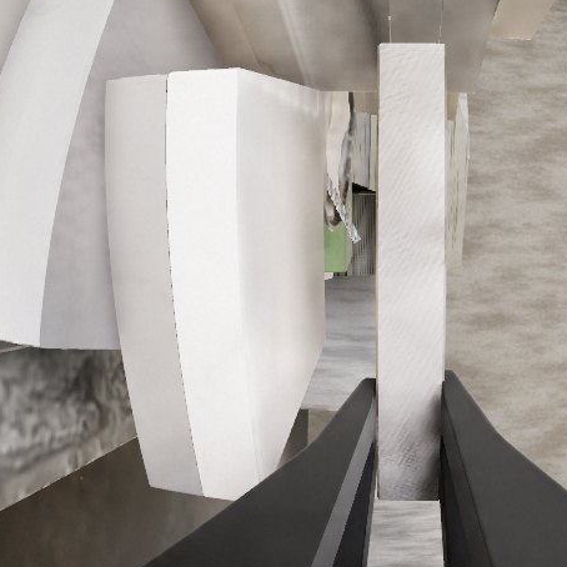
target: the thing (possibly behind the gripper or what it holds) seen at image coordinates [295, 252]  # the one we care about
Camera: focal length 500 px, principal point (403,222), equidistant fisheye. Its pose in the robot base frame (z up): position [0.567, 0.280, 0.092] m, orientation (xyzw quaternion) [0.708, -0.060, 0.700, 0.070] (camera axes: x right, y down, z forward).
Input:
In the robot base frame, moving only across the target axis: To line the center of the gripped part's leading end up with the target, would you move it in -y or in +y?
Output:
+y

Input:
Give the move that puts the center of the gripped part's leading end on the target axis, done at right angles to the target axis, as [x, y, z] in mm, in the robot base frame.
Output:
[-7.2, 4.1, 0.0]

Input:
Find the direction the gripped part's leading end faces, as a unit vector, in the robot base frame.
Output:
[0.01, -0.01, -1.00]

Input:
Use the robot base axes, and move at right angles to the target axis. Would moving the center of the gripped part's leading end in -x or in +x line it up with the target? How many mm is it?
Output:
7.2 mm -x

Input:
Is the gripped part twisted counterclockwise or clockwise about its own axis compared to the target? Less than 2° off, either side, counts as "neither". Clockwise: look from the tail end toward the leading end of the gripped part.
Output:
Clockwise

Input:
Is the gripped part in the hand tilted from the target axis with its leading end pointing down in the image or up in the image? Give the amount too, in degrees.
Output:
0°

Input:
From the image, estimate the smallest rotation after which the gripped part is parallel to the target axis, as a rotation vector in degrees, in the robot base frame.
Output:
[1, 1, 0]

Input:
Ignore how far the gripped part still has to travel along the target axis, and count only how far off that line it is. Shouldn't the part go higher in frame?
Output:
Yes

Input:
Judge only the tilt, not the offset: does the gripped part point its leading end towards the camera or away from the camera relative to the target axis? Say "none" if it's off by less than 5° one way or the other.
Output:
none

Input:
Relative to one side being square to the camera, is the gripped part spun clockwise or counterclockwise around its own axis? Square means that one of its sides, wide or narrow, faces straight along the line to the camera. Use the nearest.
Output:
Counterclockwise

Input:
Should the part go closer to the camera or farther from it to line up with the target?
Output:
Closer

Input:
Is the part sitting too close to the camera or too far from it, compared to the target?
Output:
Too far

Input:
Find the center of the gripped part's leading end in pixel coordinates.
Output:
(388,261)

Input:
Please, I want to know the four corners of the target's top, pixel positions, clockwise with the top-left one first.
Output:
(230,52), (324,92), (327,338), (264,506)

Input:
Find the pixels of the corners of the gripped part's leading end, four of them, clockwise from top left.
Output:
(377,42), (396,126), (395,368), (377,501)

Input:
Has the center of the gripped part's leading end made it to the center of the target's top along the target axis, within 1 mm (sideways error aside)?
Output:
No

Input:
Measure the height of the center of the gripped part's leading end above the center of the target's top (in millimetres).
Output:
26.8

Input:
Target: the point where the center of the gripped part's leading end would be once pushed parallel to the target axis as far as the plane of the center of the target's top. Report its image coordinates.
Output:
(301,259)

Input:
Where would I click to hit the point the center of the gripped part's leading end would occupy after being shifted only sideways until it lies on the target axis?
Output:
(387,254)

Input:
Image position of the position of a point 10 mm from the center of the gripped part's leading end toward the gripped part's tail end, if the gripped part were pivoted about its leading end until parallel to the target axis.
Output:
(422,262)
